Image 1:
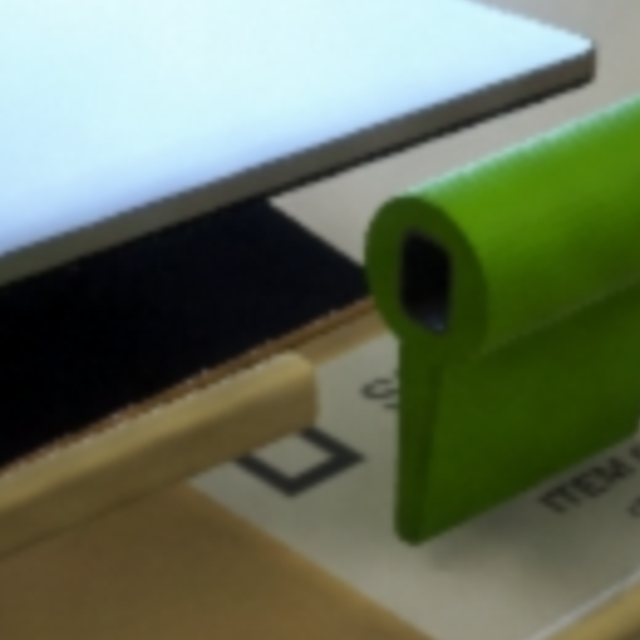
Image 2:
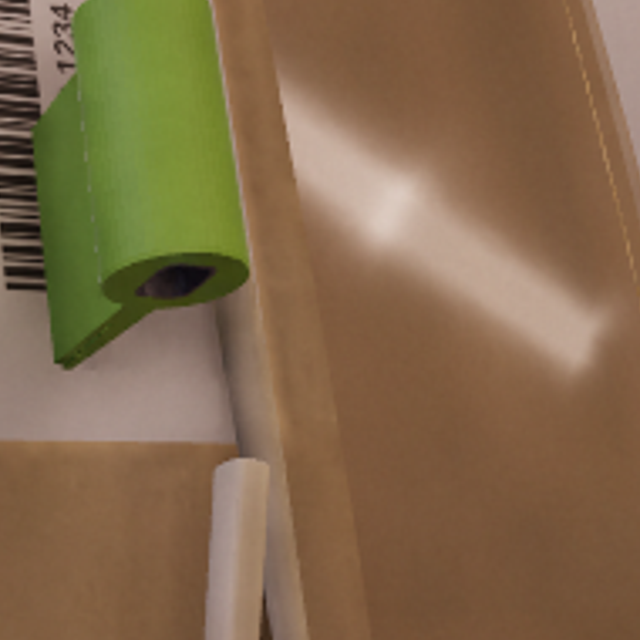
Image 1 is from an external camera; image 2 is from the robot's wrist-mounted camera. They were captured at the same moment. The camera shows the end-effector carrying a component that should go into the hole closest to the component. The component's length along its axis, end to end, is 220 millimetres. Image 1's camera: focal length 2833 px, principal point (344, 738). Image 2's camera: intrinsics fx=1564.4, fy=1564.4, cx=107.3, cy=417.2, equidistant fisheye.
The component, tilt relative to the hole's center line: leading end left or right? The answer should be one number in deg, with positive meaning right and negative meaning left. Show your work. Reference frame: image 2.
Leading end at (241, 464)
10 mm back along its center line: (235, 575)
If it were straight, that would be at (256, 574)
The difference has a component of 20.2 px left
At about 11.4 px/mm, that's 20.2 / 11.4 = 1.8 mm
Its back end leans asin(1.8 / 10) = 10° that way, so its leading end points right
Answer: 10
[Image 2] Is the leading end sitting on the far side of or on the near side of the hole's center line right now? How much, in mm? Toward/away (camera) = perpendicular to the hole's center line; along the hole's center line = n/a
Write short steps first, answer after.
Image 2: leading end at (241, 464), hole at (175, 281)
Image 1: leading end at (305, 386), hole at (425, 281)
Let g be the gap along the axis, d the offset away from image 2's camera, and s the offset to the right in image 2
s ≈ 3.8 mm
In image 2 it looks 16.8 mm out along the axis: 0.93 g + 0.36 d - 0.01 s = 16.8
In image 1 it looks 3.5 mm across the axis (down is positive): 0.99 d + 0.16 s = 3.5
Solving: g = 17.0 mm, d = 2.9 mm
Answer: Far side, 2.9 mm
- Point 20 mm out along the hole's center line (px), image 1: (231, 367)
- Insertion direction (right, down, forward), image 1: [0.72, -0.40, 0.56]
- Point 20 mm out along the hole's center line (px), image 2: (202, 495)
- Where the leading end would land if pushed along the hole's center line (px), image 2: (218, 287)
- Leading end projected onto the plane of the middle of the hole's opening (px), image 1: (468, 312)
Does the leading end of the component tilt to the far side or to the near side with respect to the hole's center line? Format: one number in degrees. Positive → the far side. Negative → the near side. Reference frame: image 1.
-10
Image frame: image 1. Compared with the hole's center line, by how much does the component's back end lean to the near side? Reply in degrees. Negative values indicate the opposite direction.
-10
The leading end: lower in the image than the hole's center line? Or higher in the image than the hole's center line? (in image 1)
Lower
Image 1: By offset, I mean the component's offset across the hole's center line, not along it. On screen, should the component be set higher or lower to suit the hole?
higher
